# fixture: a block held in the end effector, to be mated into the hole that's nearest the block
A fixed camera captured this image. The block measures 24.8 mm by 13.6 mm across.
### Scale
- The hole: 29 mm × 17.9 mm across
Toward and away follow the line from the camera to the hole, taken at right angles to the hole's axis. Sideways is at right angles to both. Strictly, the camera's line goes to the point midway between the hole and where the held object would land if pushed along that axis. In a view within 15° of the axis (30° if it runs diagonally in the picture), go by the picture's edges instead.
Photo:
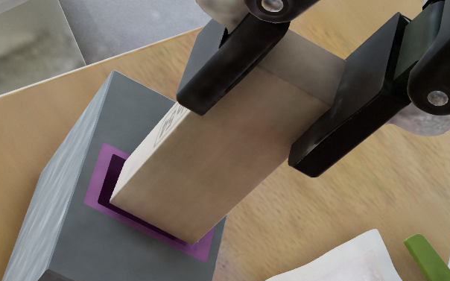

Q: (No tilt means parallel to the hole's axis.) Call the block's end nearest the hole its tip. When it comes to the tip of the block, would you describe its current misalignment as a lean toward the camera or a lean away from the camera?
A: Away

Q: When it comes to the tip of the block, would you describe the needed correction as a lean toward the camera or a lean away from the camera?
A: Toward

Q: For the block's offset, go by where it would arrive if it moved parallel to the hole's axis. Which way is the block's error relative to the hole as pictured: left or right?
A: Right

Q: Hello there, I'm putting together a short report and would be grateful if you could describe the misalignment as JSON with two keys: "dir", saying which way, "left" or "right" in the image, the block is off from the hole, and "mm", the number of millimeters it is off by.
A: {"dir": "right", "mm": 1.2}

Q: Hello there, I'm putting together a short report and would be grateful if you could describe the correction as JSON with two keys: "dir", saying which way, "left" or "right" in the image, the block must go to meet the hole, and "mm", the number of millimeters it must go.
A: {"dir": "left", "mm": 1.2}

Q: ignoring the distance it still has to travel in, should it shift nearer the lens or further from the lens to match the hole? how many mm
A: further from the lens, 1.8 mm

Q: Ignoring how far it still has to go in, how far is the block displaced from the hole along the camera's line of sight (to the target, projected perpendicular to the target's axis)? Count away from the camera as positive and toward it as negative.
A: -1.8 mm

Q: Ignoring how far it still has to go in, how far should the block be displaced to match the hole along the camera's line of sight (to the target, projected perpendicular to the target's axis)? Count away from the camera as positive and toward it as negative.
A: +1.8 mm

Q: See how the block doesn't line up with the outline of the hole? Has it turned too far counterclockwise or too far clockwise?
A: clockwise
